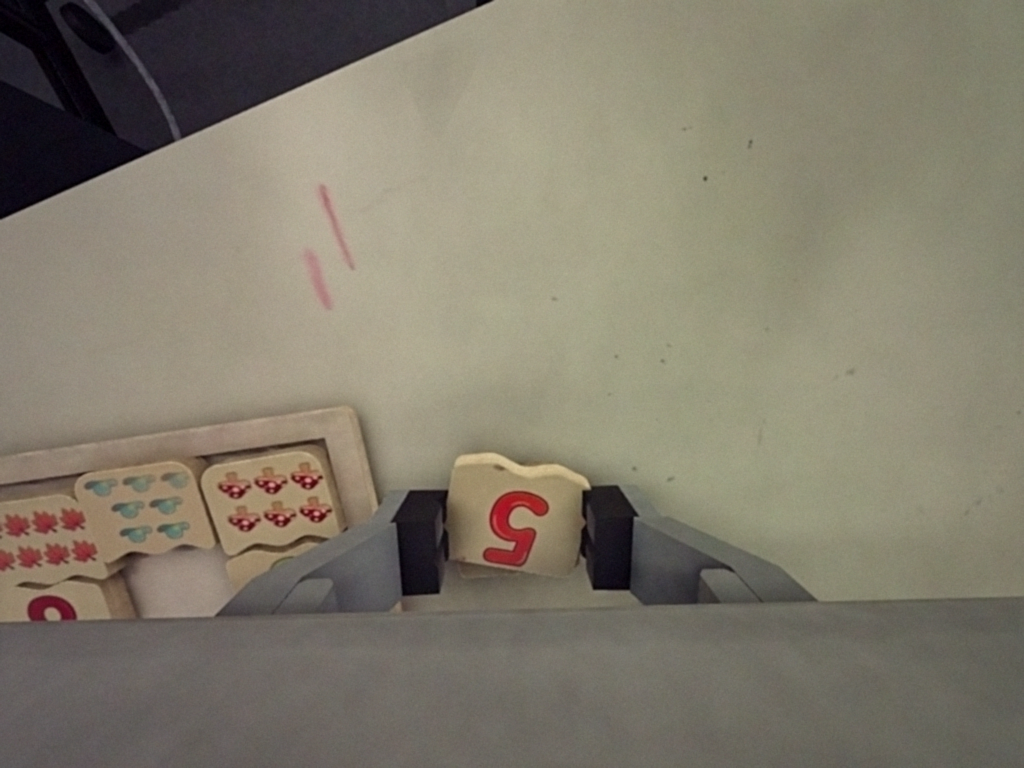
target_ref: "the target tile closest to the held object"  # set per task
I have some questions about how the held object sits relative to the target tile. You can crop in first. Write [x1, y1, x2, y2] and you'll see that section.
[430, 350, 730, 650]
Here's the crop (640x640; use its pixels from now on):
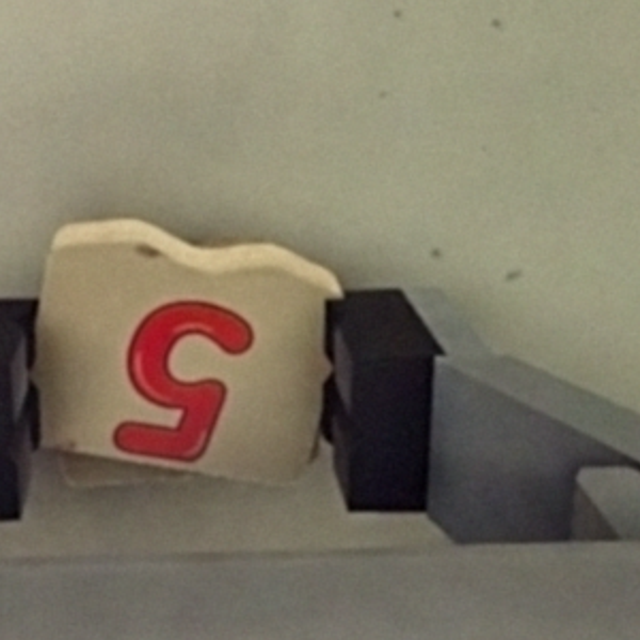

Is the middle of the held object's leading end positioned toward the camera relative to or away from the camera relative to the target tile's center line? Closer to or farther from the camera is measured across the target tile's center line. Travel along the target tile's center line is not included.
Toward

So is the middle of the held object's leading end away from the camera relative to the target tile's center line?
No

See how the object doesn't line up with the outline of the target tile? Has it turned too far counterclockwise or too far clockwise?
clockwise

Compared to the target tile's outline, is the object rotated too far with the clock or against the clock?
with

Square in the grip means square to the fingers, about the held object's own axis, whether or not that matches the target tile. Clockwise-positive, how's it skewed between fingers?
+12.2°

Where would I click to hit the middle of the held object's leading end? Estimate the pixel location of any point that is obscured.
(181, 335)

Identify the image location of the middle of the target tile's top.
(183, 383)

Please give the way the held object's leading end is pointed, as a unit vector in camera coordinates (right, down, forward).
[-0.01, -0.18, 0.98]

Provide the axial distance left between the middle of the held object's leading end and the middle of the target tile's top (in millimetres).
3 mm

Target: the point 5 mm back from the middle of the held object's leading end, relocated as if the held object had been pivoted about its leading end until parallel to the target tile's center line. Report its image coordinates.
(181, 357)

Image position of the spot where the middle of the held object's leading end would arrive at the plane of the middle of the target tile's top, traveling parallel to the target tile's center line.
(180, 322)
